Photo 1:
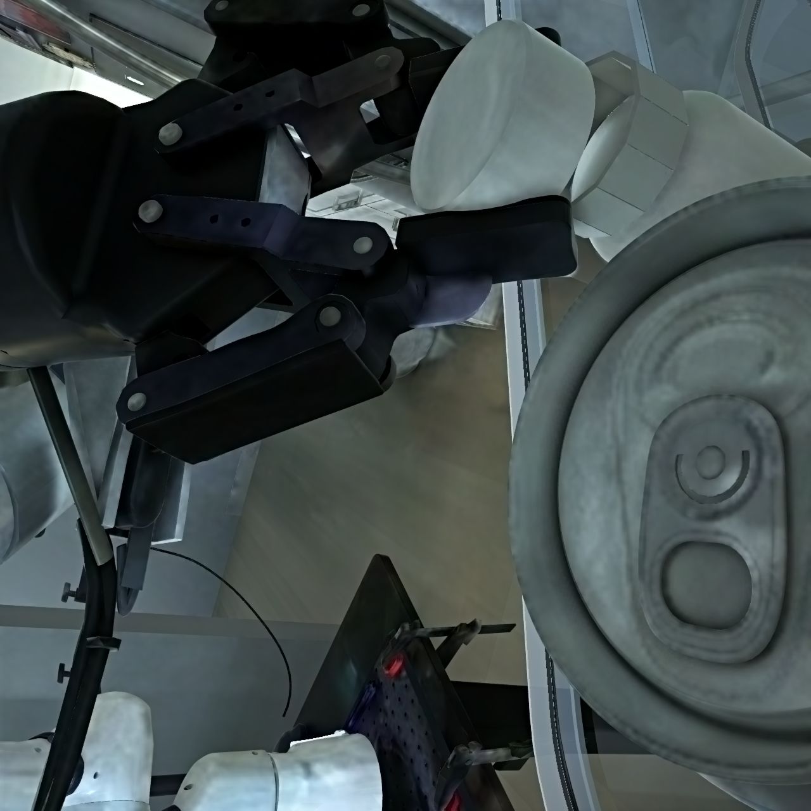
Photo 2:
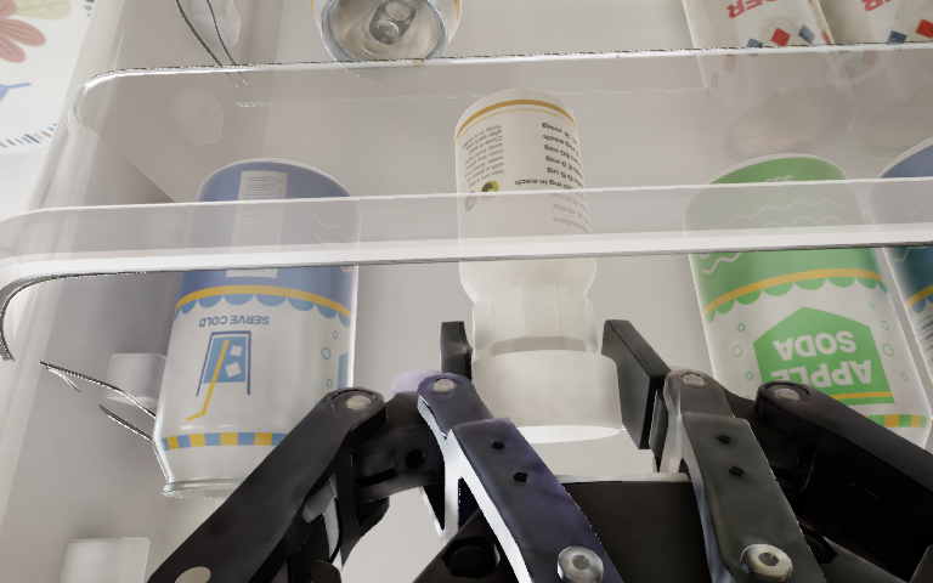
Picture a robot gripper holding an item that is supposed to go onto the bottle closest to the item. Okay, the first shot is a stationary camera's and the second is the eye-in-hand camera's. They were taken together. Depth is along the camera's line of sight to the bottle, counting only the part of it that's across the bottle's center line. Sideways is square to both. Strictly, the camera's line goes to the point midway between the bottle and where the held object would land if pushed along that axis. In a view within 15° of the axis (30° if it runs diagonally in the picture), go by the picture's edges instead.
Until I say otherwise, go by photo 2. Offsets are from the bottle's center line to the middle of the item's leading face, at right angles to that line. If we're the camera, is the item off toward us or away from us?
toward us

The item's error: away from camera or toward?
Toward the camera.

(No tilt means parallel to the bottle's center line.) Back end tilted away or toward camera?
away

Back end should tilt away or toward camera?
toward

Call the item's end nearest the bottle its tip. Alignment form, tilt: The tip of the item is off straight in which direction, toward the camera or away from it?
The tip is off straight by 2° toward the camera.
